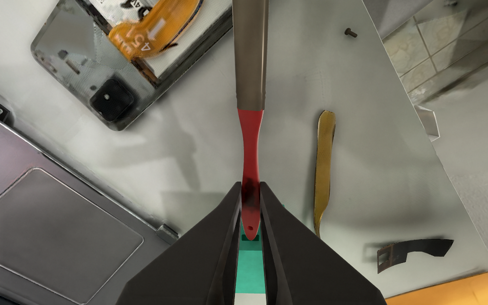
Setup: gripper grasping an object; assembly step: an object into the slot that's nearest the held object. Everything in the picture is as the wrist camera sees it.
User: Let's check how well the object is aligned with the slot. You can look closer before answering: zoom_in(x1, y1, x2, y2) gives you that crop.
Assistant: zoom_in(210, 180, 310, 280)
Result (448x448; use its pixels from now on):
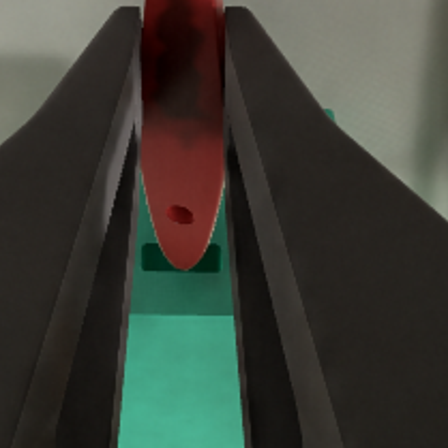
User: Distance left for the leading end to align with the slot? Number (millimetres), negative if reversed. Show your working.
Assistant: Leading end at [184, 257], slot at [181, 257]
Gap along the axis ≈ 2.6 mm
Pushed straight in, it lands at [184, 269]
Its miss has a component of 2.9 px right
Scale that way ≈ 6.23 px/mm
Offset = 2.9 / 6.23 = 0.5 mm
Final answer: 0.5
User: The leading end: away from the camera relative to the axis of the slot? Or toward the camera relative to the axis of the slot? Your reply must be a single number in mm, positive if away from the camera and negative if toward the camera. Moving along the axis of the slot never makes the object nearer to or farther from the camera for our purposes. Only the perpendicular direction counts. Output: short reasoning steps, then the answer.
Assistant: Leading end at [184, 257], slot at [181, 257]
Gap along the axis ≈ 2.6 mm
Pushed straight in, it lands at [184, 269]
Its miss has a component of 11.5 px toward the camera
Scale that way ≈ 5.19 px/mm
Offset = 11.5 / 5.19 = 2.2 mm
Final answer: -2.2
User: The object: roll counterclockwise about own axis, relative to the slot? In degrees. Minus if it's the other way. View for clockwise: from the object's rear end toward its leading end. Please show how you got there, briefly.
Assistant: Across its leading end, its midline runs from [171, 254] to [197, 260]
Matched to the slot, that would run from [171, 257] to [197, 257]
So it's rolled about 14° clockwise
Final answer: -14
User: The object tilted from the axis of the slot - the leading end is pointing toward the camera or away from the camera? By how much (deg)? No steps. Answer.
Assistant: away, 8°
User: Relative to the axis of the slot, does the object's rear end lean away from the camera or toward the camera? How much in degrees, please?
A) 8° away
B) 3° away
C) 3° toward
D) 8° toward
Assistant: D
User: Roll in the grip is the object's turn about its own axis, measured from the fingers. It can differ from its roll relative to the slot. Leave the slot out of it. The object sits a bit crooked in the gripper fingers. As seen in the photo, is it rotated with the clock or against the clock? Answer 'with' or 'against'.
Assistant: with
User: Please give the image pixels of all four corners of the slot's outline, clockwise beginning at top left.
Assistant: [141, 242], [221, 243], [222, 272], [140, 271]
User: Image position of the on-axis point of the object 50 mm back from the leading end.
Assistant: [183, 26]
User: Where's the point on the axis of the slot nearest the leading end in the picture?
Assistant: [181, 246]
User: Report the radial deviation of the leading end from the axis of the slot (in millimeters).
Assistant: 2.3 mm
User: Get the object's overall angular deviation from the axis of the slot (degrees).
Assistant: 8°
